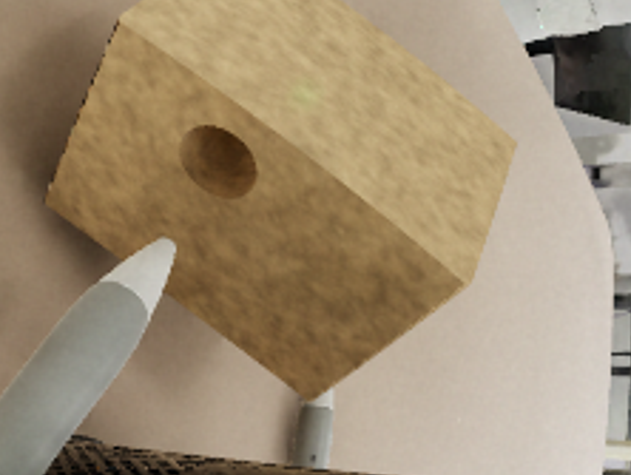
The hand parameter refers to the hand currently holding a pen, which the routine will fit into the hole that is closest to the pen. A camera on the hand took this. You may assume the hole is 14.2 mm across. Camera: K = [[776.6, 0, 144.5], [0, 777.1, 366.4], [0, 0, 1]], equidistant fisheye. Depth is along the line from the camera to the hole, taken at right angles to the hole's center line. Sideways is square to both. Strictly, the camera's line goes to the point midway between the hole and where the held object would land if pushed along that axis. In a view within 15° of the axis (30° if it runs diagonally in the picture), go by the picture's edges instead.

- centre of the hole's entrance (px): (217, 162)
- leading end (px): (167, 245)
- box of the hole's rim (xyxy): [179, 125, 257, 198]
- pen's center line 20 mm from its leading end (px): (104, 325)
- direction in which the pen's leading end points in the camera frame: [0.46, -0.67, 0.59]
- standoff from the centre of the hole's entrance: 14 mm
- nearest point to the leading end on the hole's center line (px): (176, 212)
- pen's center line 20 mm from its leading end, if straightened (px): (100, 329)

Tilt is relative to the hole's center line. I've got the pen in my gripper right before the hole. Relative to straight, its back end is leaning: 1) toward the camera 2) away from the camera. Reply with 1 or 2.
1

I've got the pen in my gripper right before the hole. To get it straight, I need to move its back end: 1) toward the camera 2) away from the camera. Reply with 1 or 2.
2

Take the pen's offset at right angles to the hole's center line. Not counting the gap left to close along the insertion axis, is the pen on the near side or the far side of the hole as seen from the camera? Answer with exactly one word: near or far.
far

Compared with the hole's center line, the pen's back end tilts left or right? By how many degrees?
0°

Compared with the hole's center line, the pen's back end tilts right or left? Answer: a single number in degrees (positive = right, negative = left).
0
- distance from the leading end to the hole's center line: 8 mm
